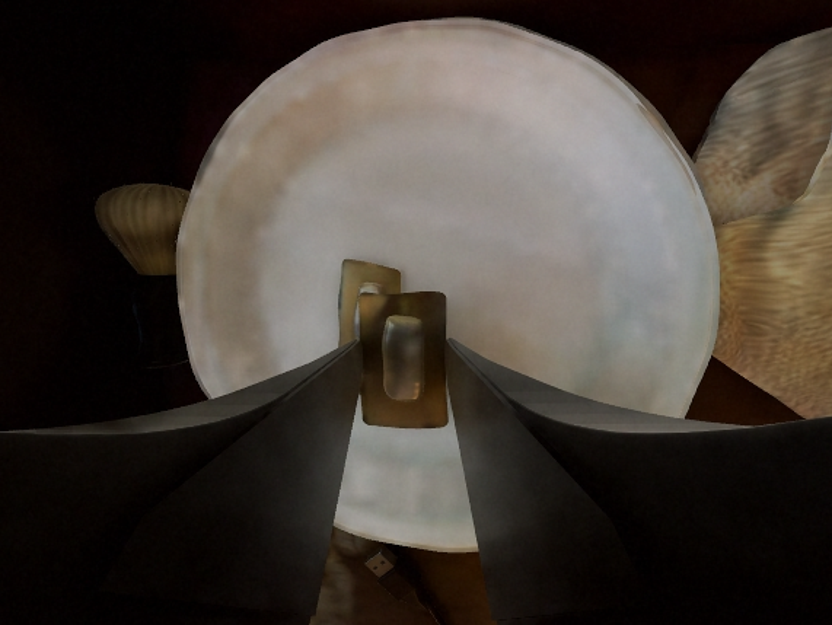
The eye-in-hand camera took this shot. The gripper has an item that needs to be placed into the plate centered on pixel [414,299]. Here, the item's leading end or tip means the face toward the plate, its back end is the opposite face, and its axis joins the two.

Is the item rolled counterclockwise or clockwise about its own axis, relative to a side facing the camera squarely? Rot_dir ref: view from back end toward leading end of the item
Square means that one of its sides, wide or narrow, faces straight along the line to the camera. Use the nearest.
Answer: Counterclockwise

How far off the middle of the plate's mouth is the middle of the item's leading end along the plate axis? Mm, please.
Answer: Unclear from nearly end-on: about 19 to 34 mm. A look from the side would help.
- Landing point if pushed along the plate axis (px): (408, 347)

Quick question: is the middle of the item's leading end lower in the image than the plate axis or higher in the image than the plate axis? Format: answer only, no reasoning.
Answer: Lower

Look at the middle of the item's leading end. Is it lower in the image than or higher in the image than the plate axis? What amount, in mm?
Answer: 23.2 mm lower
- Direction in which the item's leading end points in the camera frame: [0.04, -0.17, 0.98]
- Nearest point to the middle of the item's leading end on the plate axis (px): (410, 305)
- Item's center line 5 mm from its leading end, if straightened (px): (400, 365)
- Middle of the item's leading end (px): (402, 361)
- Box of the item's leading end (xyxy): [352, 288, 448, 427]

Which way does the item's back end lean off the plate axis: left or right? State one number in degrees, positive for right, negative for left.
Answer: 6
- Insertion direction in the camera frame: [0.14, -0.02, 0.99]
